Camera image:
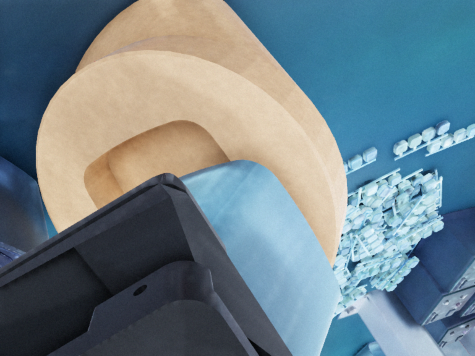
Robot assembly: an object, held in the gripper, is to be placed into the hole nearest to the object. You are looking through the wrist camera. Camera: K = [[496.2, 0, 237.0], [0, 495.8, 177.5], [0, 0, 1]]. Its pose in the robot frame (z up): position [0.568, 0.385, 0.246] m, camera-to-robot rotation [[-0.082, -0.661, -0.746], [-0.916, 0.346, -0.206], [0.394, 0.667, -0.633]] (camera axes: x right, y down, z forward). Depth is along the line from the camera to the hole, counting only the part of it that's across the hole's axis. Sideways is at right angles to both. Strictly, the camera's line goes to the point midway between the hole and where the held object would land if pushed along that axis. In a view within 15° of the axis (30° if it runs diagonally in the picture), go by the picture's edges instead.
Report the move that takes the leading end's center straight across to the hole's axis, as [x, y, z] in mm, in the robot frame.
[0.2, 25.1, -21.7]
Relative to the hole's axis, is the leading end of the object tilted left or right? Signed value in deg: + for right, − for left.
3.5
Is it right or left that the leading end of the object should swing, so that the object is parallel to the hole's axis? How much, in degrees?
Left, 3.5°
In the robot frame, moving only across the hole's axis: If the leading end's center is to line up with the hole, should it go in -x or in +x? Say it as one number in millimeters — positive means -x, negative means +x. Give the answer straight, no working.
-0.2
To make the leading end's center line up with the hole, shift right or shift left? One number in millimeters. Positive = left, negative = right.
29.6
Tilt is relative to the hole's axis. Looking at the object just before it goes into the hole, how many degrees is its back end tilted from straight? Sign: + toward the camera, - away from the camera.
-5.4°
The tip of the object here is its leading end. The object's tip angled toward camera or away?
toward
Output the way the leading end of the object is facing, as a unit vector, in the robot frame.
[-0.28, -0.70, -0.66]
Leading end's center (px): (235, 249)
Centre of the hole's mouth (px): (175, 212)
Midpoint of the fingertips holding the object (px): (182, 310)
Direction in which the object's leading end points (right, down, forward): [0.40, -0.50, 0.77]
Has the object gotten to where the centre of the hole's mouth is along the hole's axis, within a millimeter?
No
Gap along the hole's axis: 15.7 mm
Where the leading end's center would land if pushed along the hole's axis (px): (246, 227)
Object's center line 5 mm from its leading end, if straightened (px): (231, 256)
